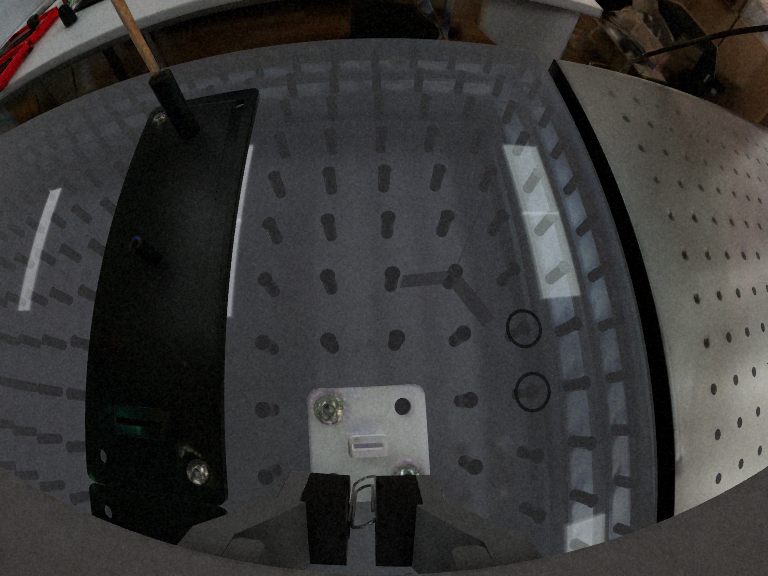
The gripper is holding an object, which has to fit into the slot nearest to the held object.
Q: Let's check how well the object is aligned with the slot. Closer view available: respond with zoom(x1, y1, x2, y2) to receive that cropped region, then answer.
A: zoom(310, 420, 420, 530)
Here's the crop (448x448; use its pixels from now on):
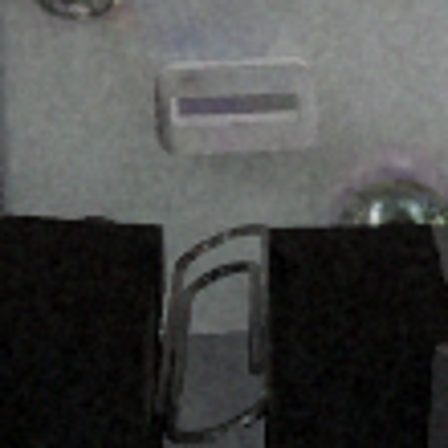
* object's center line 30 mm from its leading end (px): [213, 402]

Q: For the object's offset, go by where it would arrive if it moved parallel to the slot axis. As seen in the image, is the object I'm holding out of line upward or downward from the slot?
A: downward

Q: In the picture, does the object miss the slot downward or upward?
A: It misses downward in the picture.

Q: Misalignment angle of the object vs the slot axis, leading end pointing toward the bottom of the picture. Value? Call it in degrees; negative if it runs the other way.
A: -7

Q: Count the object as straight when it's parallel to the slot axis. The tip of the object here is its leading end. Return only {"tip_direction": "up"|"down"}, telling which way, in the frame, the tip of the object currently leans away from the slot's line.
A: {"tip_direction": "up"}

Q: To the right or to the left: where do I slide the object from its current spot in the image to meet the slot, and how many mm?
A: To the right, 0.7 mm

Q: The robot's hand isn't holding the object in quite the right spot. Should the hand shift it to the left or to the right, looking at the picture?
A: It should shift it to the right.

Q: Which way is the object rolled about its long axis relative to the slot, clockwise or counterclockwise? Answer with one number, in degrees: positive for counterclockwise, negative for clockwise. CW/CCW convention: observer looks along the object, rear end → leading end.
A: +21

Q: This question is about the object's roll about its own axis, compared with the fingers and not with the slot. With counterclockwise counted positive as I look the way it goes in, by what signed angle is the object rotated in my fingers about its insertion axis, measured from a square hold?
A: 25°

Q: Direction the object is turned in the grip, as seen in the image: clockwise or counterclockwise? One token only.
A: counterclockwise

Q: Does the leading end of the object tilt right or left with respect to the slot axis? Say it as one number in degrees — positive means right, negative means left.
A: 0
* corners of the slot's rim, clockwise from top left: [172, 97], [297, 91], [299, 120], [174, 126]
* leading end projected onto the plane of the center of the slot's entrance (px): [226, 220]

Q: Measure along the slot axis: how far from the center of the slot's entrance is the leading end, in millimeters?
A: Hard to tell when looking along the axis: roughly 0 to 11 mm. A look from the side would help.
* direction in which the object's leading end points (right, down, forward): [-0.03, 0.20, 0.98]
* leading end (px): [224, 235]
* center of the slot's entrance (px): [235, 109]
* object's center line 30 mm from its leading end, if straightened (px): [214, 339]
